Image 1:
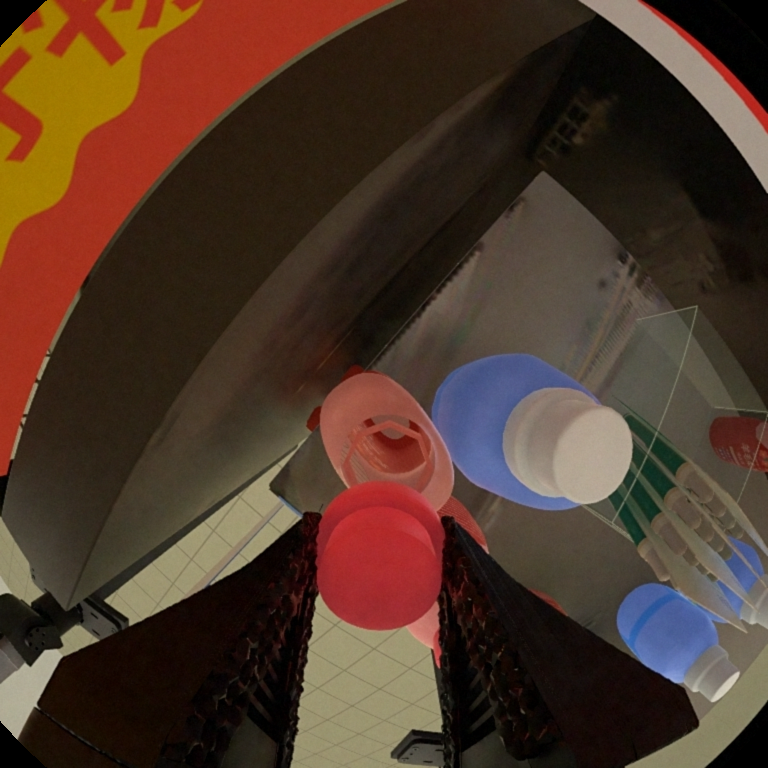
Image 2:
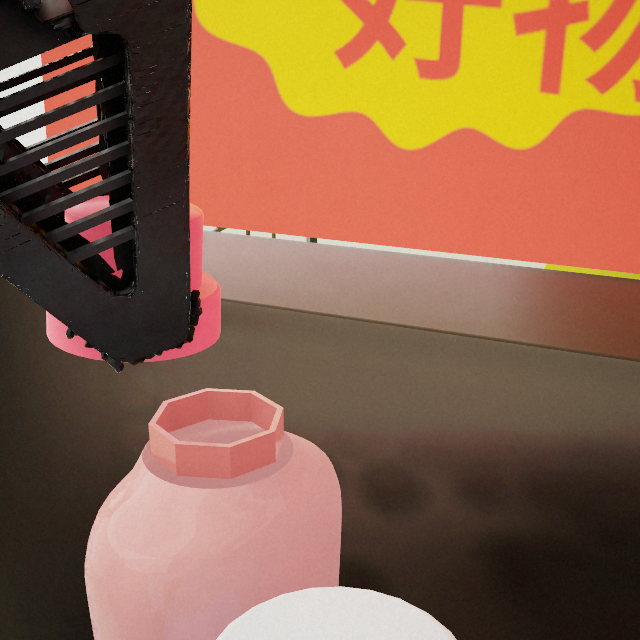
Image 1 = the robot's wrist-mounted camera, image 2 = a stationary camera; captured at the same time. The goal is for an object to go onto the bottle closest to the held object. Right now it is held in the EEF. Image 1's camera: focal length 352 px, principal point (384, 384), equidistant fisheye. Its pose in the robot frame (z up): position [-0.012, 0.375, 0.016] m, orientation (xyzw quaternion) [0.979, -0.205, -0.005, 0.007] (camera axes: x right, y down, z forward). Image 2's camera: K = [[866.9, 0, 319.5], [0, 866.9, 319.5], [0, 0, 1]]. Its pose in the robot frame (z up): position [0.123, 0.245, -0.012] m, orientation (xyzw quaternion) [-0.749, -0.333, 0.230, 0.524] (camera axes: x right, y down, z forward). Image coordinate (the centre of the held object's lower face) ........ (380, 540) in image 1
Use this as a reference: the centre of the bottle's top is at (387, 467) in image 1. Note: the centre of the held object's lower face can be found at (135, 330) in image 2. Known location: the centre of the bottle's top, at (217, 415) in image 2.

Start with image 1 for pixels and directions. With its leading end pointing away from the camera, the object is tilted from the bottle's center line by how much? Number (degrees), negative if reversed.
4
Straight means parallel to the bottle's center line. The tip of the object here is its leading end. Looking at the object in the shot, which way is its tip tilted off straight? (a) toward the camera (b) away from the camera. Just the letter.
b
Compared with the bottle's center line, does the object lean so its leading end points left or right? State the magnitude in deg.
0°
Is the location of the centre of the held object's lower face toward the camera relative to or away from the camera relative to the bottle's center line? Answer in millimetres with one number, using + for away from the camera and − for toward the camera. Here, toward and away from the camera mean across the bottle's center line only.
16.7
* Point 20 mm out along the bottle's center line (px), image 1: (388, 484)
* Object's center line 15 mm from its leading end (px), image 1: (379, 562)
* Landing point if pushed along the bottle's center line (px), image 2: (142, 421)
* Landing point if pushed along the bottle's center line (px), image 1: (381, 512)
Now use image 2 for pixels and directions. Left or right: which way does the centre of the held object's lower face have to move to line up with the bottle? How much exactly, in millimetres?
16.8 mm right
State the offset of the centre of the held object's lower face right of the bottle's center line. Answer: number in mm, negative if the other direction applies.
-16.8
